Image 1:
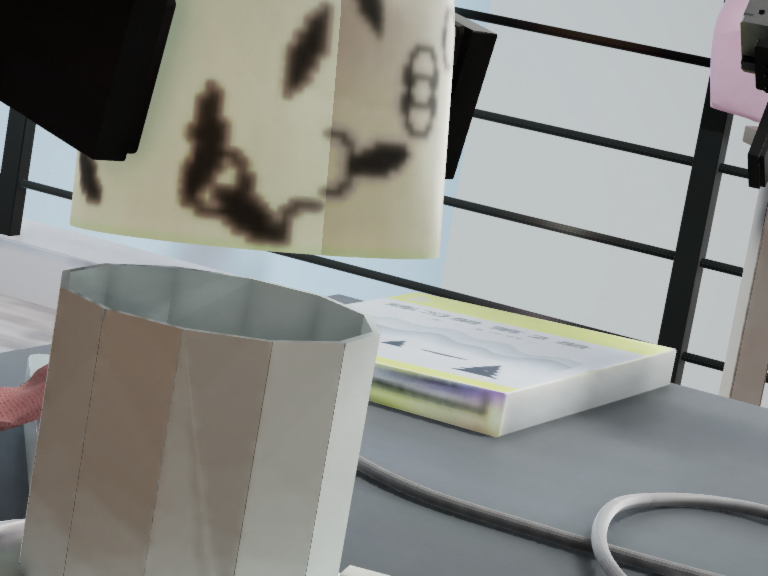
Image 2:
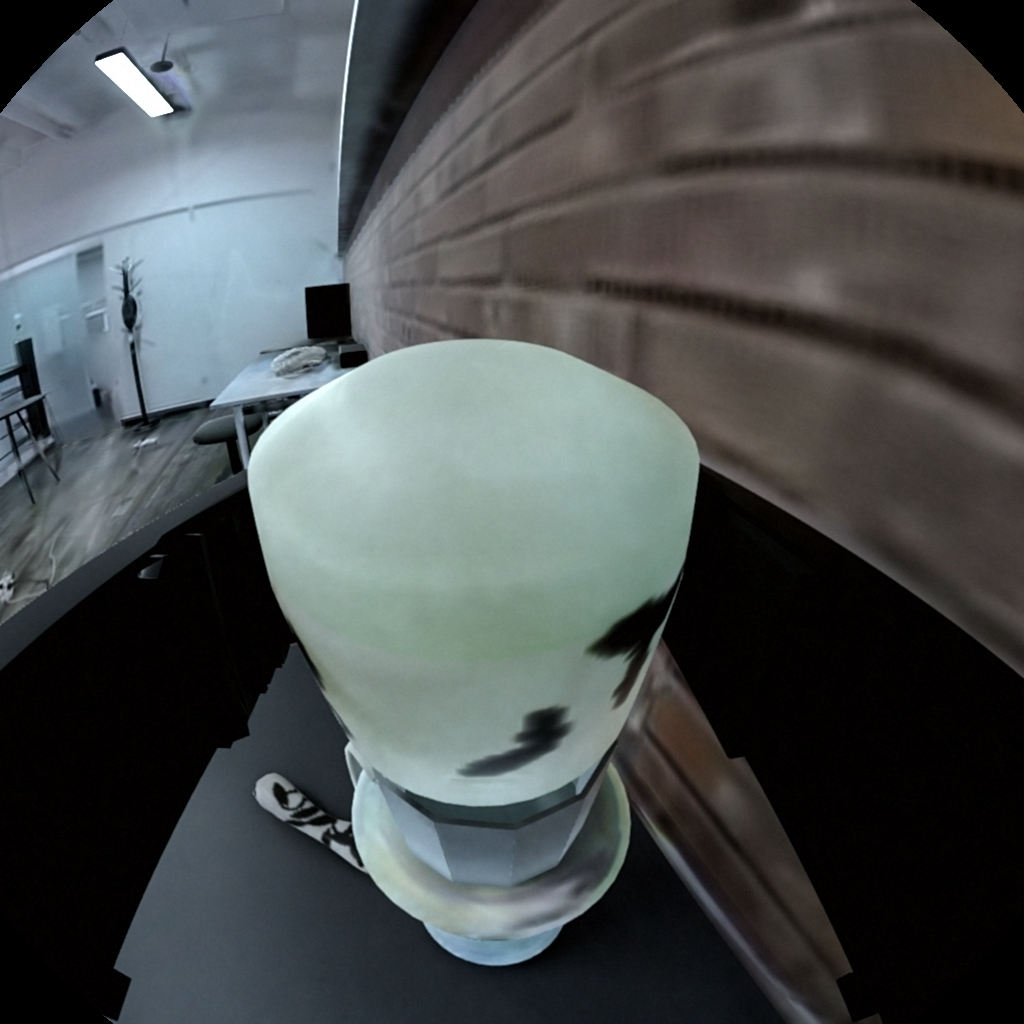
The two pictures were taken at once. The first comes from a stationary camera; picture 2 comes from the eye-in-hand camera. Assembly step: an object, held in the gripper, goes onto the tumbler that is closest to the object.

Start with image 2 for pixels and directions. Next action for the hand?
Tilt the object's top 8 degrees away from the viewer, pivoting on its bottom. Move the object 1.3 mm to the right and 5.1 mm toward the viewer. Then push it straight on.
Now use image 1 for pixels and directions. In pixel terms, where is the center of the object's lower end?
[255, 239]
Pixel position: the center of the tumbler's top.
[220, 301]
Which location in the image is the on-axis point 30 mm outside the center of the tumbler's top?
[246, 136]
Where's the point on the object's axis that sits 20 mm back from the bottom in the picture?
[265, 126]
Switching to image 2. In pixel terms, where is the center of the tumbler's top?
[488, 710]
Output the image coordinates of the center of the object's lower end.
[481, 657]
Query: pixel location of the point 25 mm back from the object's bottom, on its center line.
[477, 574]
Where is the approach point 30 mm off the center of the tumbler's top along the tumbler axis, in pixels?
[487, 613]
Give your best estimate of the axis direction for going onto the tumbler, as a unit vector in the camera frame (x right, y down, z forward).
[-0.03, 0.87, 0.49]
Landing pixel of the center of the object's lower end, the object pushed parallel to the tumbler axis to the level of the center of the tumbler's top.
[482, 693]
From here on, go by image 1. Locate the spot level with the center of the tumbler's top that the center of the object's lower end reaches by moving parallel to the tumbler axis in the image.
[244, 308]
